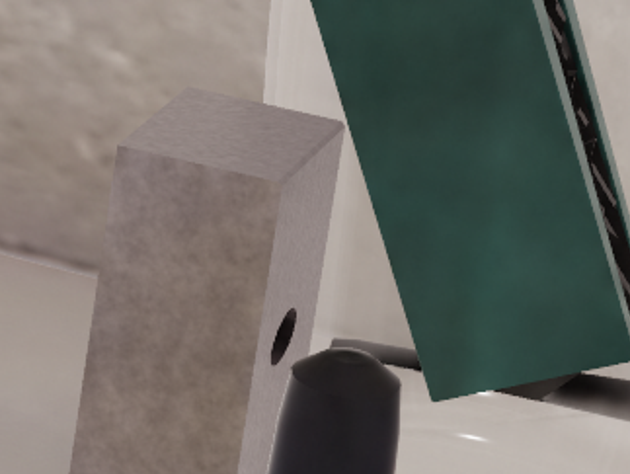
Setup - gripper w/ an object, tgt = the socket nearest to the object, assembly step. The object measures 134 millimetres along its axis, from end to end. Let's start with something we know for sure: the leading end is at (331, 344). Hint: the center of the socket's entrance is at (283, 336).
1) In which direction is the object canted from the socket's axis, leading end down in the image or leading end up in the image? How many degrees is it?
3° down
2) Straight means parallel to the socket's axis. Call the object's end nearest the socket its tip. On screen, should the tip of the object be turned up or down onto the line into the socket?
up
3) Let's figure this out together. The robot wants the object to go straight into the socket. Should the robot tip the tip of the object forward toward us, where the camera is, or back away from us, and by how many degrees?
Back away from us, 6 degrees.
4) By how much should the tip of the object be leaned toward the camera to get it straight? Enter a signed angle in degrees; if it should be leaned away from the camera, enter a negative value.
-6°
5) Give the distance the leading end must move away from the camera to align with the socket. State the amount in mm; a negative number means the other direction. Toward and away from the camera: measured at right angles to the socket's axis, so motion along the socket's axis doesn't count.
4.7
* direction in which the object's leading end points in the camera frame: [-0.97, -0.18, 0.13]
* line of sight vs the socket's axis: 78°
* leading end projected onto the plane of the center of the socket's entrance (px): (276, 331)
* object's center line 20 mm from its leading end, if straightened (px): (495, 383)
